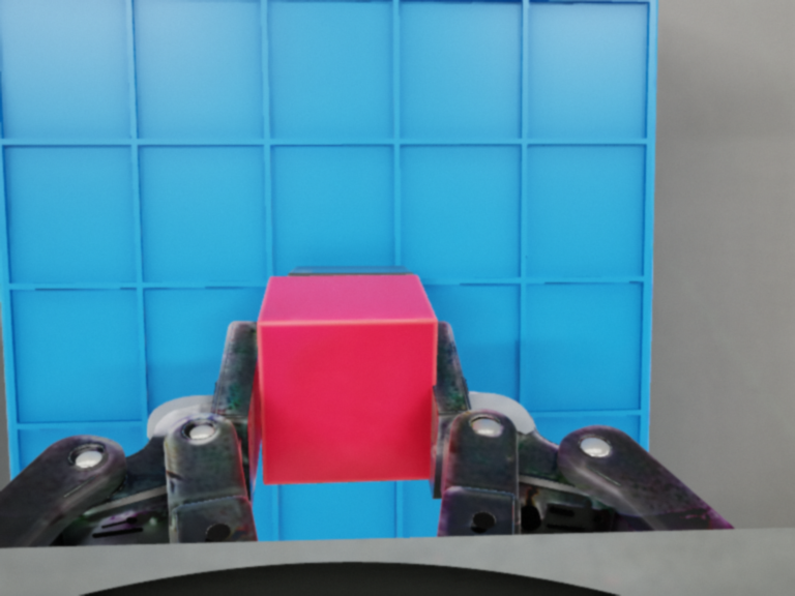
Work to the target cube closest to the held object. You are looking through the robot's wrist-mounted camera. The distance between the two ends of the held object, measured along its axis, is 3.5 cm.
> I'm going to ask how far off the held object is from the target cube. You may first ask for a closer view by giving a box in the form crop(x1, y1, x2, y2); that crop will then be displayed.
crop(200, 210, 480, 490)
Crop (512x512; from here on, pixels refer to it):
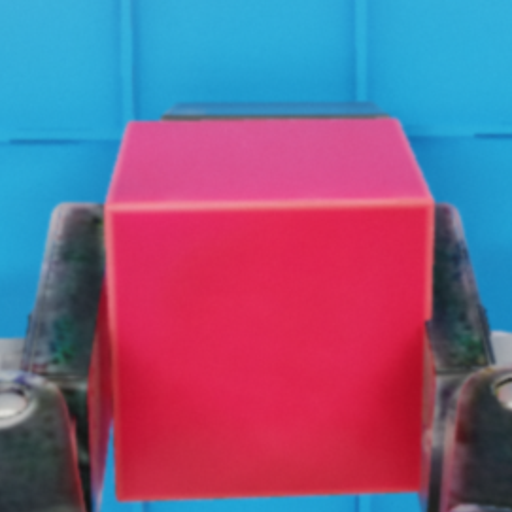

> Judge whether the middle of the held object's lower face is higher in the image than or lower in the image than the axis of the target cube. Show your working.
Leading end at (264, 247), target cube at (276, 229)
Gap along the axis ≈ 29.6 mm
Pushed straight on, it lands at (265, 217)
Its miss has a component of 12.2 px up in the image
Scale that way ≈ 6.52 px/mm
Offset = 12.2 / 6.52 = 1.9 mm
Answer: Higher

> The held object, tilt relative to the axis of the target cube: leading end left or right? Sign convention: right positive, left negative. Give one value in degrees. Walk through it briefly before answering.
Leading end at (264, 247)
30 mm back along its center line: (270, 337)
If it were straight, that would be at (264, 289)
The difference has a component of 6.2 px right
At about 8.98 px/mm, that's 6.2 / 8.98 = 0.7 mm
Its tail end leans asin(0.7 / 30) = 1° that way, so its leading end points left
Answer: -1

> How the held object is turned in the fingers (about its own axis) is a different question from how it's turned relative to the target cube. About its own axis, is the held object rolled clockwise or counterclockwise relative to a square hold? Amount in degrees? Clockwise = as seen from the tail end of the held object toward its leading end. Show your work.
Across its leading end, its midline runs from (130, 249) to (396, 244)
Square in the fingers, that would run from (130, 249) to (396, 244)
So it's rolled about 0°
Answer: 0 degrees

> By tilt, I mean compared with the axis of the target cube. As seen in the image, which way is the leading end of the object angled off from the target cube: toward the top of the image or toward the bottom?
top

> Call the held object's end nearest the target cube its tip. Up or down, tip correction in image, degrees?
Down 11°

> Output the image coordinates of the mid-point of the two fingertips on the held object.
(267, 277)

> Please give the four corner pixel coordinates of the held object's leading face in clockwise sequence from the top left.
(126, 120), (399, 117), (394, 366), (135, 372)

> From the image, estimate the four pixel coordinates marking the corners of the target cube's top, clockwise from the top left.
(158, 114), (392, 112), (392, 341), (162, 345)

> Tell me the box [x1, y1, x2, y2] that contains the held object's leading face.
[126, 117, 399, 372]

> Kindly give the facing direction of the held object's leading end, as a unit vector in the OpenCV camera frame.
[-0.09, -0.28, 0.96]

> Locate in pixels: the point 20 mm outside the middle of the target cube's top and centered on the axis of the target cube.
(277, 249)

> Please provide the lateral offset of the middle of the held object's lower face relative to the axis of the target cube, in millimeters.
2.6 mm
